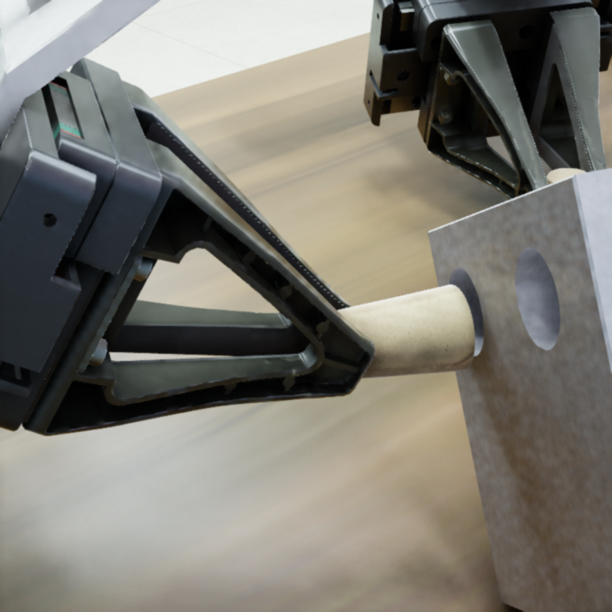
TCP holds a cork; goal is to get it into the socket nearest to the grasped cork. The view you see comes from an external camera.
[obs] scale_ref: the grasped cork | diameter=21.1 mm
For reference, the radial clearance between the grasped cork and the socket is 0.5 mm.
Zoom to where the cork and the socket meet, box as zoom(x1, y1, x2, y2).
zoom(320, 220, 530, 430)
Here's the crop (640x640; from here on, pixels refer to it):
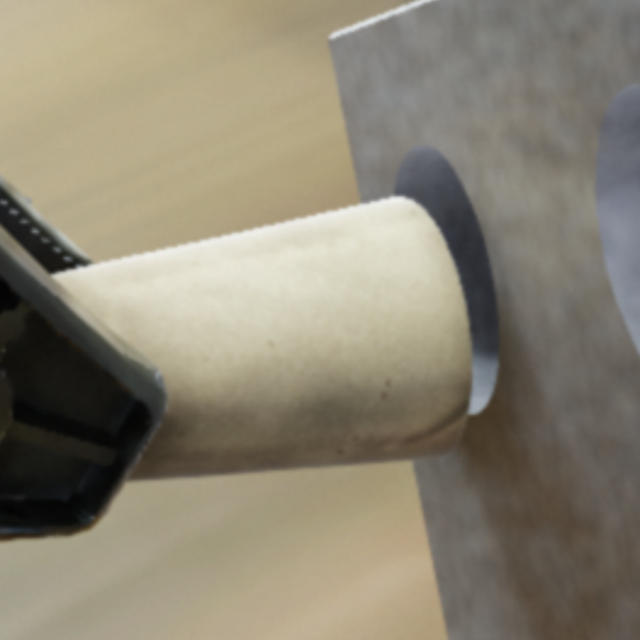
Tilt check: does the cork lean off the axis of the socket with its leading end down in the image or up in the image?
Down
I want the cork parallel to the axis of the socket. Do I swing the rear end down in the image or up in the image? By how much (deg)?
3° down
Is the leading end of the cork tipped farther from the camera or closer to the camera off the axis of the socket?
Farther
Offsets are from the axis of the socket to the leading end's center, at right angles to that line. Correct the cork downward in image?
No
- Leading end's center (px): (419, 327)
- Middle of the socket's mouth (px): (444, 279)
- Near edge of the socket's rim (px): (491, 269)
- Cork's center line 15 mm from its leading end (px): (243, 353)
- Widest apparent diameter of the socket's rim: 274 px
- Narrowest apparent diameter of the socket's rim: 93 px
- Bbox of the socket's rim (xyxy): [393, 144, 498, 413]
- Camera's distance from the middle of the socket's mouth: 33.4 cm
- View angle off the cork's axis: 68°
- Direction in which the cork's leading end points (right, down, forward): [0.95, -0.14, 0.27]
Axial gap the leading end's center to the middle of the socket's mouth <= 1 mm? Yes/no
No
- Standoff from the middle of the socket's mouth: 3.5 mm
